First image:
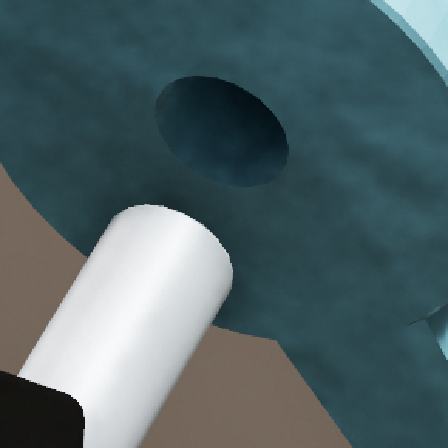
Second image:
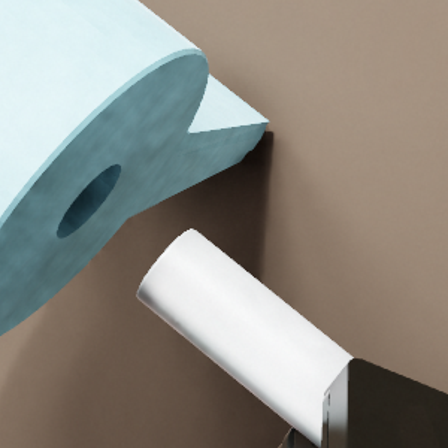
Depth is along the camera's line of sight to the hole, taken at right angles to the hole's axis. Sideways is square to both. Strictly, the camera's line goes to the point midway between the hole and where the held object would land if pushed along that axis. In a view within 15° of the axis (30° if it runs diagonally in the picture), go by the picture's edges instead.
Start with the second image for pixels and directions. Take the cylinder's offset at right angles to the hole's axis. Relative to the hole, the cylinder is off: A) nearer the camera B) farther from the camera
B
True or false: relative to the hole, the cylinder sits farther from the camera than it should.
True
